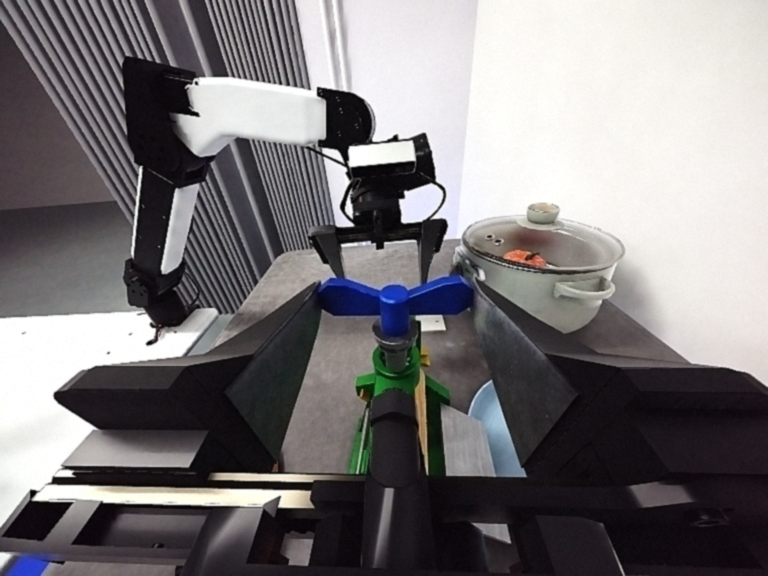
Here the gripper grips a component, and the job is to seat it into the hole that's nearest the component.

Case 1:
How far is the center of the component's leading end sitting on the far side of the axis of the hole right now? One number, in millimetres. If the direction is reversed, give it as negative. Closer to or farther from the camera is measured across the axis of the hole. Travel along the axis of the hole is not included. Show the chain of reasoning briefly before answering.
Bottom at [396, 365], hole at [395, 355]
Gap along the axis ≈ 2.9 mm
Pushed straight in, it lands at [396, 368]
Its miss has a component of 13.0 px nearer to the camera
Scale that way ≈ 1.3 px/mm
Offset = 13.0 / 1.3 = 10.0 mm
So: -10.0
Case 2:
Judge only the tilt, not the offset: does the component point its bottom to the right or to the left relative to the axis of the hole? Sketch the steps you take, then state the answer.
Bottom at [396, 365]
50 mm back along its center line: [394, 296]
If it were straight, that would be at [391, 295]
The difference has a component of 2.9 px to the right
At about 2.09 px/mm, that's 2.9 / 2.09 = 1.4 mm
Its tail end leans asin(1.4 / 50) = 2° that way, so its bottom points to the left
So: Left
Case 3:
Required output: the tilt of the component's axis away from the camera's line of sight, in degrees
39 deg
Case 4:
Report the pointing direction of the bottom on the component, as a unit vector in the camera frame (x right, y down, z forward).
[0.04, 0.83, 0.56]
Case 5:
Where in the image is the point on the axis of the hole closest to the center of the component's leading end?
[395, 352]
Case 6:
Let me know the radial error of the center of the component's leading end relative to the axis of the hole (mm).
10.0 mm
